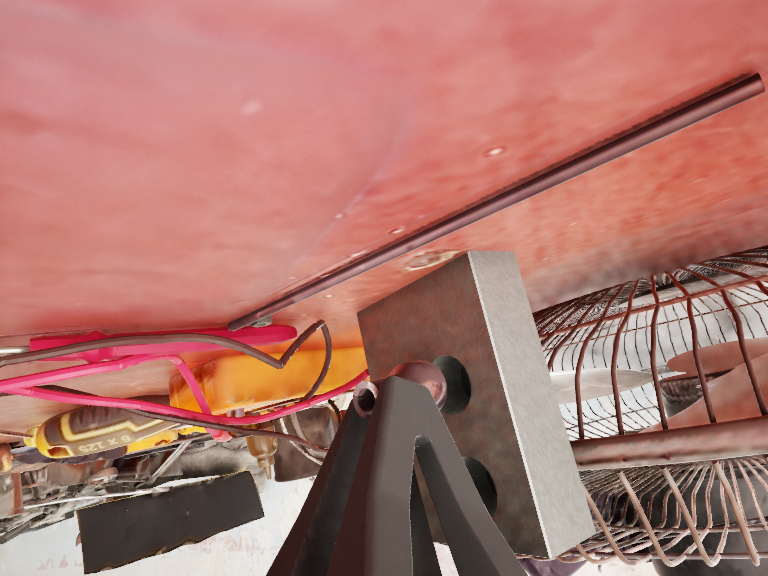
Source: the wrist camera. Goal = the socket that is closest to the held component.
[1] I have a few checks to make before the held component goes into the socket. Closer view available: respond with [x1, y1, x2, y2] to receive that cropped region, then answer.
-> [320, 290, 510, 480]
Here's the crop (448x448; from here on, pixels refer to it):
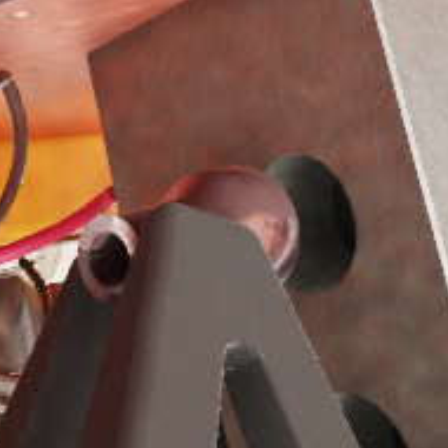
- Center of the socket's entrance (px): (302, 224)
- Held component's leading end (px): (253, 228)
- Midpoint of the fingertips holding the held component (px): (163, 237)
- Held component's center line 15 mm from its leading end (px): (170, 246)
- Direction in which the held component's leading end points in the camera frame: [0.69, 0.01, 0.72]
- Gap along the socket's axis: 9 mm
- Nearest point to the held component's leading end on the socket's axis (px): (245, 236)
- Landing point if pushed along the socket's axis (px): (310, 217)
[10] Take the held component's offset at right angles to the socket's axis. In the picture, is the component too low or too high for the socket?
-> It's too high in the picture.
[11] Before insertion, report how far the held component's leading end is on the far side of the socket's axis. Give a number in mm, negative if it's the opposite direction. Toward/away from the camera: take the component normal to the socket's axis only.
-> -2
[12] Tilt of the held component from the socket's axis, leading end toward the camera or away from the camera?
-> Away
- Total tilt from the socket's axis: 11.0°
